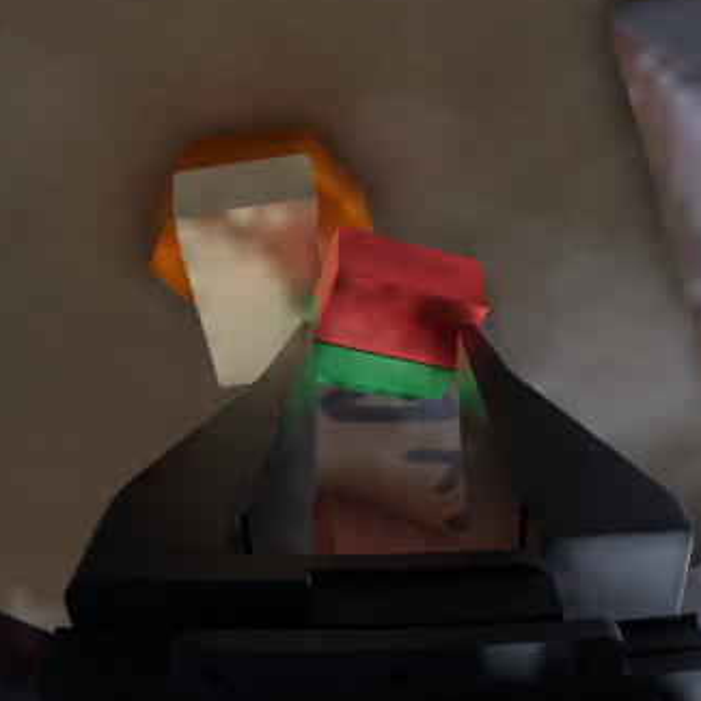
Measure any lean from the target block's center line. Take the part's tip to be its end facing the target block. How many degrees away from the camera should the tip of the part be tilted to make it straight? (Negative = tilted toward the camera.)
-10°
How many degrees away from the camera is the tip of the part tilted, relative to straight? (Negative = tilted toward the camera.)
10°
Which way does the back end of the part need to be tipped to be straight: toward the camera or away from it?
The back end needs to be tipped away from the camera.
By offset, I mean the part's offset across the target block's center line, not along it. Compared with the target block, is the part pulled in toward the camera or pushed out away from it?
Pulled in
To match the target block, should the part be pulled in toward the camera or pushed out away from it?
Pushed out
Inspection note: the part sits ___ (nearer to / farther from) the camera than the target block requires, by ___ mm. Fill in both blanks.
Nearer to, 1.7 mm
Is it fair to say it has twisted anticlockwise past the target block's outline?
No
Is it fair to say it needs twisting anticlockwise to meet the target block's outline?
Yes
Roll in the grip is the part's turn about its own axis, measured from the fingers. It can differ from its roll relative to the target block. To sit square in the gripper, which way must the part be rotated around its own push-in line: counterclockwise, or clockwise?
It must be rotated counterclockwise, by 20 degrees.
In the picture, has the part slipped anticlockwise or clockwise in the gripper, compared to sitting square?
clockwise
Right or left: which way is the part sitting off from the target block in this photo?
right
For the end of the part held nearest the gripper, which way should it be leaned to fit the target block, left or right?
right
